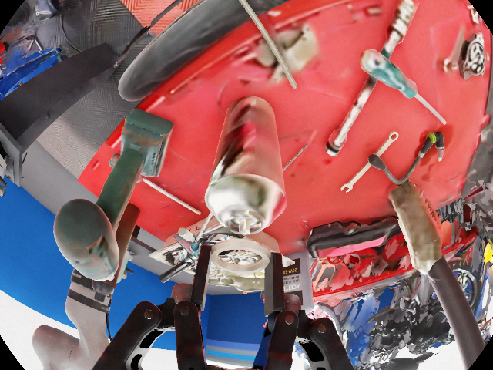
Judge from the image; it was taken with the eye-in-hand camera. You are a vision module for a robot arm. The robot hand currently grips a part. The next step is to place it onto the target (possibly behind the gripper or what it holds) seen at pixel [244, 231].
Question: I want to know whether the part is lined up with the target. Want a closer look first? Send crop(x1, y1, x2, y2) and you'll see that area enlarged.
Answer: crop(200, 200, 300, 300)
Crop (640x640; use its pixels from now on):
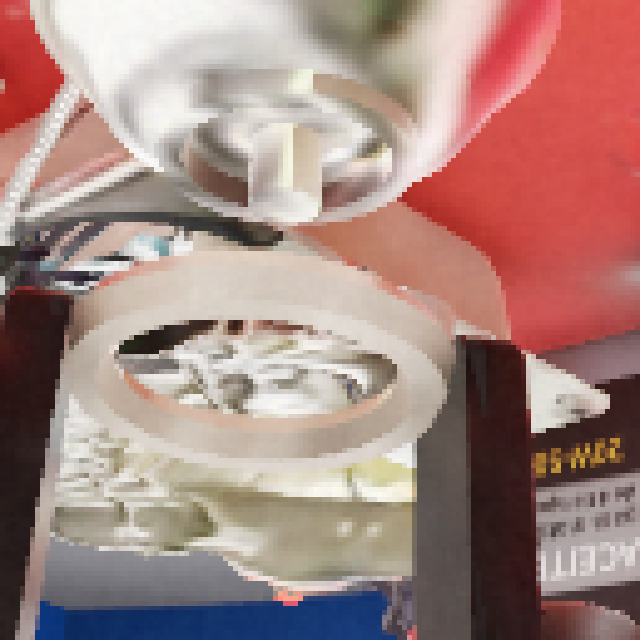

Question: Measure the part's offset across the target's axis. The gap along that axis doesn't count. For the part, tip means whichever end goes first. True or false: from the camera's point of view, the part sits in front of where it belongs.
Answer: True

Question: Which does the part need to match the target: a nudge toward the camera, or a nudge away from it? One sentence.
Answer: It needs a nudge away from the camera.

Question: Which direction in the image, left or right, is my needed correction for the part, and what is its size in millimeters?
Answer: Right, 2 mm

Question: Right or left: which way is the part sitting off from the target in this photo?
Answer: left

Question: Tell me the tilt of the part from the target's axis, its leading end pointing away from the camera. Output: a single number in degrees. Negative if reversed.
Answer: +7
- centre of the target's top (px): [283, 206]
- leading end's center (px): [257, 349]
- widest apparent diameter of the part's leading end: 389 px
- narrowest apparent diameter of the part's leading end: 185 px
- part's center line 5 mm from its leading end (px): [254, 392]
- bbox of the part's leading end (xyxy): [64, 244, 452, 431]
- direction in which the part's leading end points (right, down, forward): [0.05, -0.65, 0.76]
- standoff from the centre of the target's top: 19 mm
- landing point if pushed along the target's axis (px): [267, 194]
